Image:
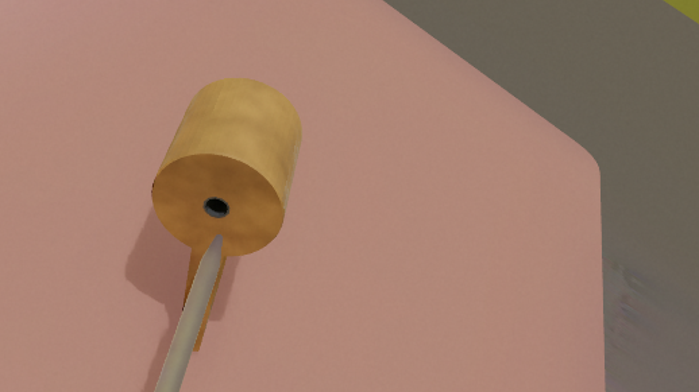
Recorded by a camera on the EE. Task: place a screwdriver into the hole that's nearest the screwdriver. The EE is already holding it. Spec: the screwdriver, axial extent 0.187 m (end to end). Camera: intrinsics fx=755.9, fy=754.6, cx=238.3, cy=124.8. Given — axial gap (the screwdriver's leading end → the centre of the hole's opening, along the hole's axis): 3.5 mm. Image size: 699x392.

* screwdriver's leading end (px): x=219, y=236
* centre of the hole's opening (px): x=216, y=207
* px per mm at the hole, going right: 4.7
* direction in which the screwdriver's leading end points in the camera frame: [0.21, -0.58, 0.79]
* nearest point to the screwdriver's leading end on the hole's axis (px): x=212, y=218
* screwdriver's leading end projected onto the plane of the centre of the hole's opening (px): x=222, y=226
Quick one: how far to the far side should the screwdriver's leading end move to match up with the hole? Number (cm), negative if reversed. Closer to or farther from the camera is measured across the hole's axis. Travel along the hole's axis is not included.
-0.5
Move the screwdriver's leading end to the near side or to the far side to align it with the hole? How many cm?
near side, 0.5 cm
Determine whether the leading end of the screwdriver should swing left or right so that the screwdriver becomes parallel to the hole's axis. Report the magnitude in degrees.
left, 1°
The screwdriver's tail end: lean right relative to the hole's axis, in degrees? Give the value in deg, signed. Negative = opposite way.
-1
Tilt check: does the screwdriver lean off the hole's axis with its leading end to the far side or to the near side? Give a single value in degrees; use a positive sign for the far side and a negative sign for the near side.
-2
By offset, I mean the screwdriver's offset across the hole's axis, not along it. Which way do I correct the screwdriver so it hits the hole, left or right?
left
